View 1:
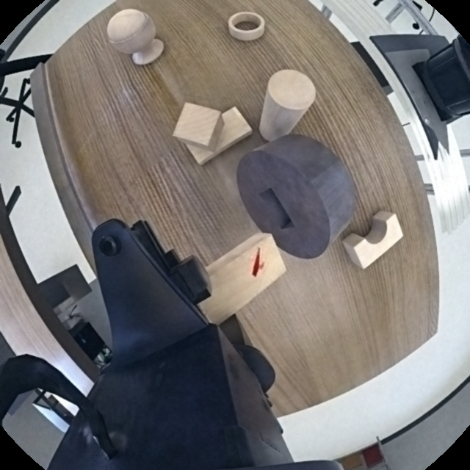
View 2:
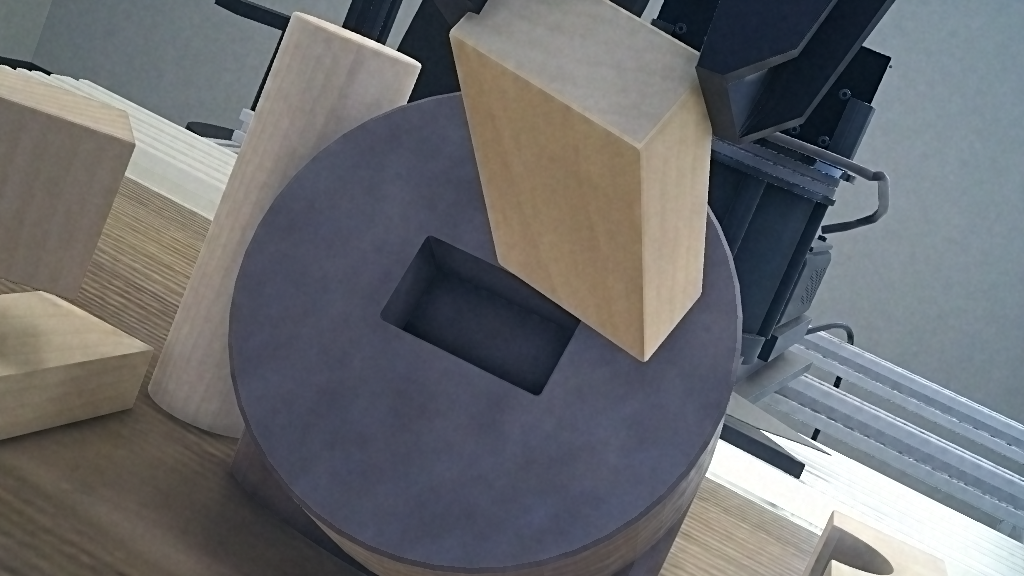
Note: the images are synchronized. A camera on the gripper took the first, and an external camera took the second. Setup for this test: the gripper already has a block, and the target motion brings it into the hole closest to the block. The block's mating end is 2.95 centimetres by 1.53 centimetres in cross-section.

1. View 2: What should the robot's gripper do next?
Swing the block's rear end 5 degrees towards the camera, pivoting on its leading end. Twist it 10 degrees counterclockwise, as seen from its rear end. Move the block 20.1 mm left and 6.0 mm away from the camera. Then push it straight in.
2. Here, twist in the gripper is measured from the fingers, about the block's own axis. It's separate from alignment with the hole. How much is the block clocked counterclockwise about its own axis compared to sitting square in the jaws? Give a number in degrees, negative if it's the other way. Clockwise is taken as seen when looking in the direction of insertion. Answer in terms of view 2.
-11
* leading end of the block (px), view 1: x=272, y=251
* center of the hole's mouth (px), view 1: x=276, y=209
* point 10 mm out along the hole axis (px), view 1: x=267, y=216
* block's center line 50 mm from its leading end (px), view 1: x=212, y=296
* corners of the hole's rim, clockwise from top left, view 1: x=259, y=193, x=270, y=187, x=295, y=226, x=281, y=229
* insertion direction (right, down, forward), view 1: [0.76, -0.56, 0.32]
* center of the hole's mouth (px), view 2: x=482, y=313
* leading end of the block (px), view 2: x=598, y=279
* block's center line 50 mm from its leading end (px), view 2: x=585, y=98
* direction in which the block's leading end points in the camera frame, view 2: [0.09, 0.45, 0.89]
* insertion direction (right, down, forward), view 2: [0.07, 0.37, 0.93]
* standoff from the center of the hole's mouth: 23.6 mm
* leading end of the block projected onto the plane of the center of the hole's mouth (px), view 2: x=599, y=330
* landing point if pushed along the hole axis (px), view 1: x=295, y=231
